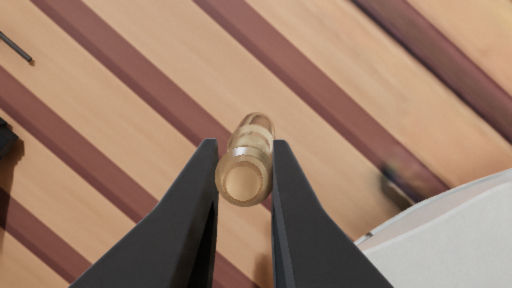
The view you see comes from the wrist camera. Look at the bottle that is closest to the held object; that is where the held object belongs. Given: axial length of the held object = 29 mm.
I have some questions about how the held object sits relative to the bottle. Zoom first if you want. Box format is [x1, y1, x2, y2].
[180, 110, 320, 250]
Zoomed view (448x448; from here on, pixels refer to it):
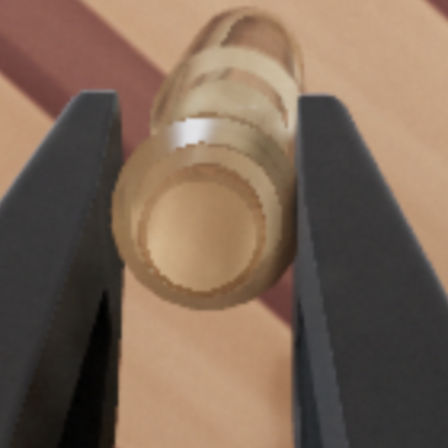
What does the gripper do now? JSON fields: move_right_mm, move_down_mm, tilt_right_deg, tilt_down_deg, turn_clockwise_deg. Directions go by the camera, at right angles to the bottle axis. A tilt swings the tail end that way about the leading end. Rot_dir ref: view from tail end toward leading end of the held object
{"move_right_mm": 0.8, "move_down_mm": -4.0, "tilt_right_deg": -2, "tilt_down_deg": 6, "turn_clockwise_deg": 0}
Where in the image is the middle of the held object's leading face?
(212, 200)
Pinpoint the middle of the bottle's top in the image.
(224, 145)
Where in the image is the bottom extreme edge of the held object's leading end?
(212, 287)
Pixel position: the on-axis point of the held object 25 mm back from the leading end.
(202, 229)
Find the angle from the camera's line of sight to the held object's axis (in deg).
5°
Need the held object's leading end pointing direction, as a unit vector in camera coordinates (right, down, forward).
[0.01, -0.02, 1.00]
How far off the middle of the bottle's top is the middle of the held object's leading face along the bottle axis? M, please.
Can't tell exactly from nearly end-on: roughly 0.0000 to 0.0070 m. A side view would help.
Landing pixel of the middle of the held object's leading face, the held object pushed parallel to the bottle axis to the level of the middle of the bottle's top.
(214, 193)
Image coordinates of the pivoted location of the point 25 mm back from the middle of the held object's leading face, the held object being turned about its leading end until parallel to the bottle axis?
(190, 271)
